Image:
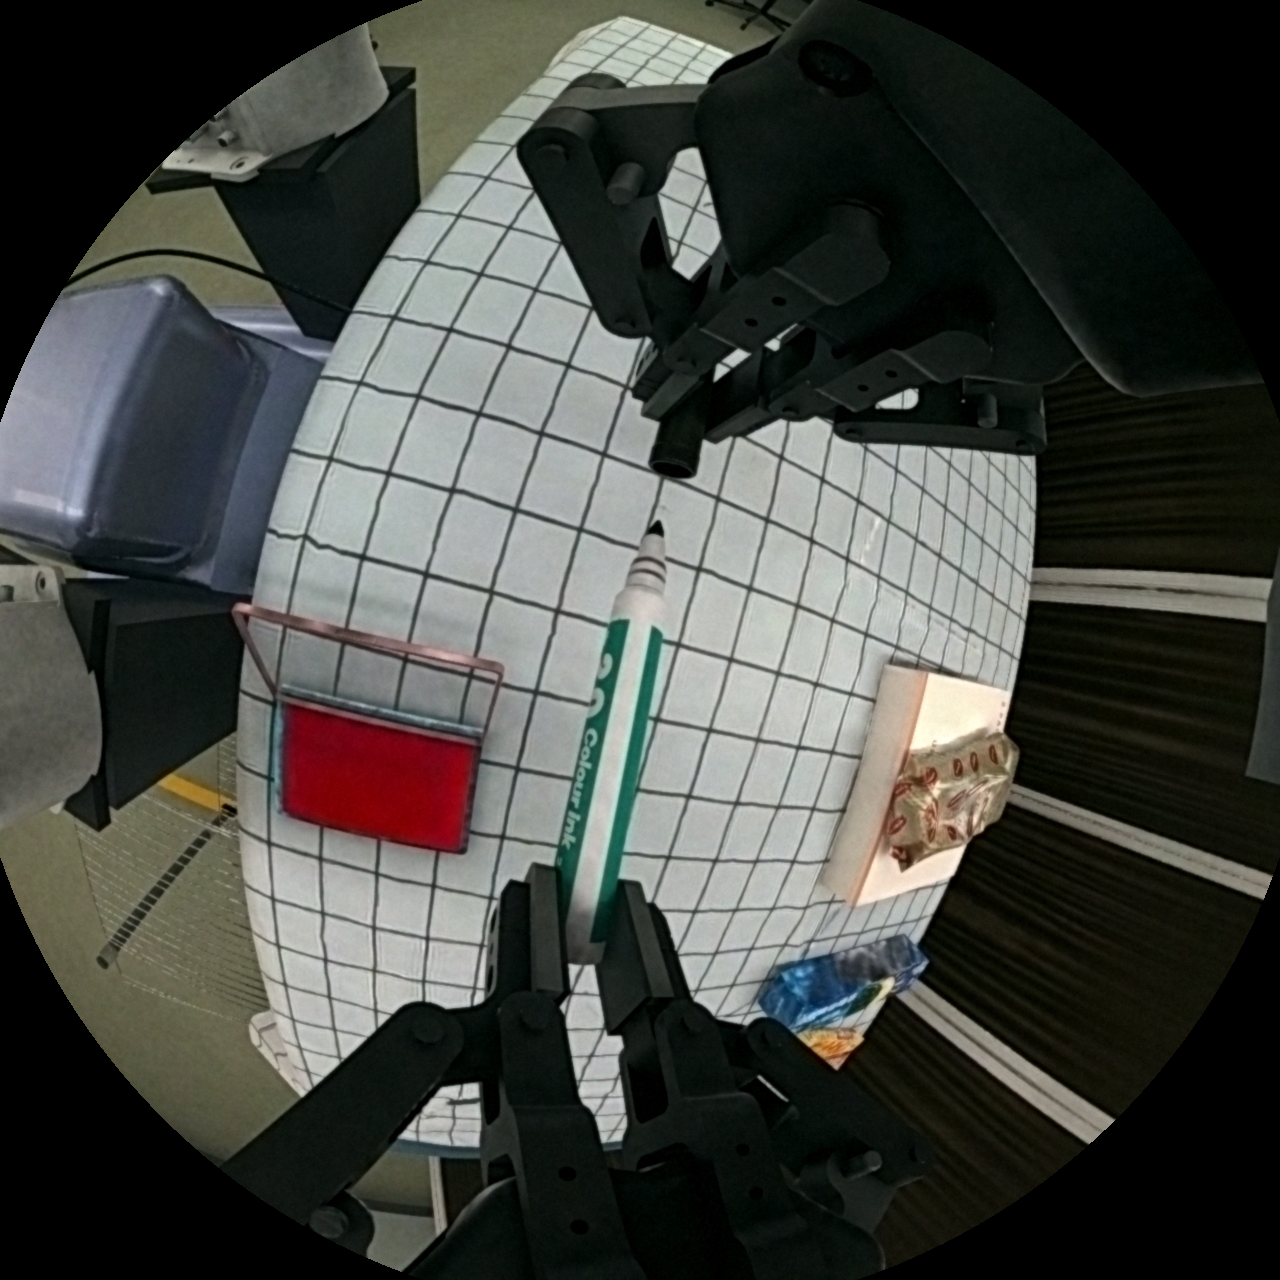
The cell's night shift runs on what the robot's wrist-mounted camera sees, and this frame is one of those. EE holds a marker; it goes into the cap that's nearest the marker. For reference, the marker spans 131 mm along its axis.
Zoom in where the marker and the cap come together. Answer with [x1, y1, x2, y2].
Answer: [560, 450, 750, 640]
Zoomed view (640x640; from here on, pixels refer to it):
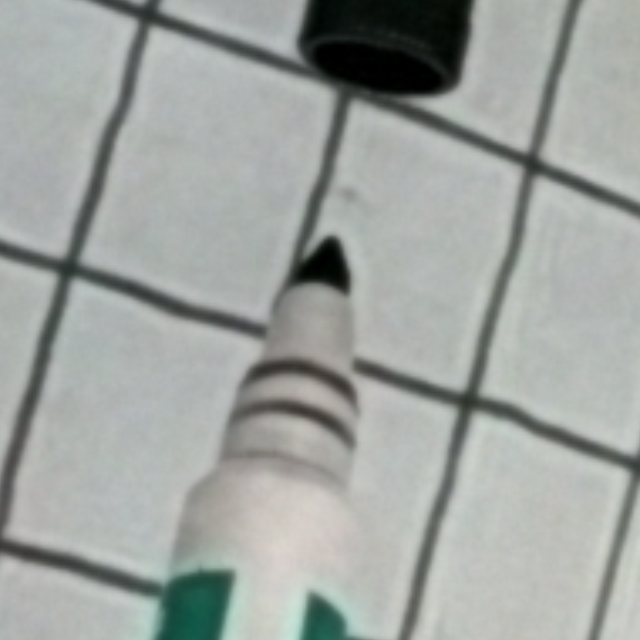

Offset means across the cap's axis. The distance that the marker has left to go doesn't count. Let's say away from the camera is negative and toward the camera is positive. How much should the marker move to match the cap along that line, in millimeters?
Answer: +7 mm

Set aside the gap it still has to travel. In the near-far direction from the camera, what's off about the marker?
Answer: It's too far from the camera.

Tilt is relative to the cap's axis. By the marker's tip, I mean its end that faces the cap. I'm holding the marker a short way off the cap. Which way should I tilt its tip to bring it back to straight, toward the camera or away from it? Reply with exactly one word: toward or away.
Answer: toward

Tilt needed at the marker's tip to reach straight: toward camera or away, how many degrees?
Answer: Toward, 24°
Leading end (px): [332, 239]
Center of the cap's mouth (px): [376, 68]
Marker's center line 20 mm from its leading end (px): [296, 409]
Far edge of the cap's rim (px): [371, 90]
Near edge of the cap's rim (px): [382, 45]
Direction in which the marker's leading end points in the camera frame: [0.18, -0.90, 0.40]

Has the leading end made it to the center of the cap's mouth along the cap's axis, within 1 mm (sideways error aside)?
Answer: No
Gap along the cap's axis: 16 mm
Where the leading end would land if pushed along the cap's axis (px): [367, 92]
